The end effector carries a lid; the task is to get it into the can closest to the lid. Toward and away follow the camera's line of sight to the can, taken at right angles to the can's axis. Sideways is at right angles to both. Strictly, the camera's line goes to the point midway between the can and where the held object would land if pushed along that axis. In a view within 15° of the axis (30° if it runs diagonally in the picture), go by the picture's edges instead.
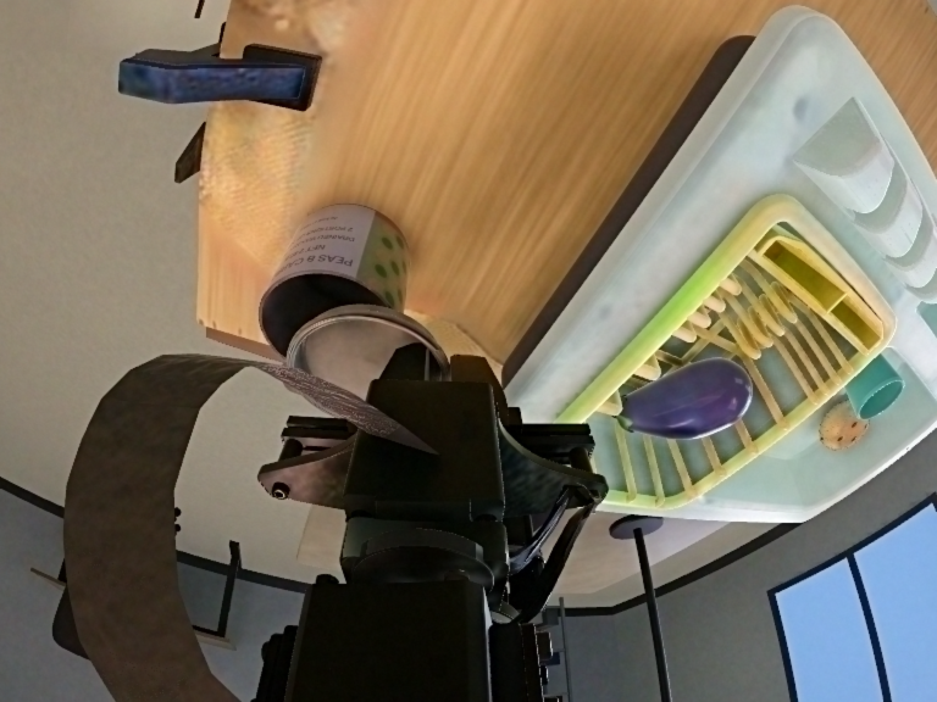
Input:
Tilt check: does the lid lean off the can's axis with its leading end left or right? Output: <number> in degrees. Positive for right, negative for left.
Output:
0

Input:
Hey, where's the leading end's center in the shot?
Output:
(370, 360)

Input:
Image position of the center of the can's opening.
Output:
(328, 330)

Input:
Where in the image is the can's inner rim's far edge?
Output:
(320, 374)

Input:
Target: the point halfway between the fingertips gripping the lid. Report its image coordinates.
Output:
(438, 368)

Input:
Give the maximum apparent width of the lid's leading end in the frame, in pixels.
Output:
145 px

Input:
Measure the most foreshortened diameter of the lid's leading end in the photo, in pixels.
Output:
100 px

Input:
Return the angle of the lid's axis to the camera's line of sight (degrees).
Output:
47°

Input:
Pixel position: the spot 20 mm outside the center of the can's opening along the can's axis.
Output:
(318, 365)

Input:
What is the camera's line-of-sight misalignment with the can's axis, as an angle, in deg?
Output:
45°

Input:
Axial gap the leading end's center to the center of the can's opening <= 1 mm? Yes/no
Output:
no

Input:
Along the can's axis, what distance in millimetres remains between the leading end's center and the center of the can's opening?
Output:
14.6 mm

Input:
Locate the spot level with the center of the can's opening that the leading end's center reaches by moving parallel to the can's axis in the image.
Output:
(374, 335)
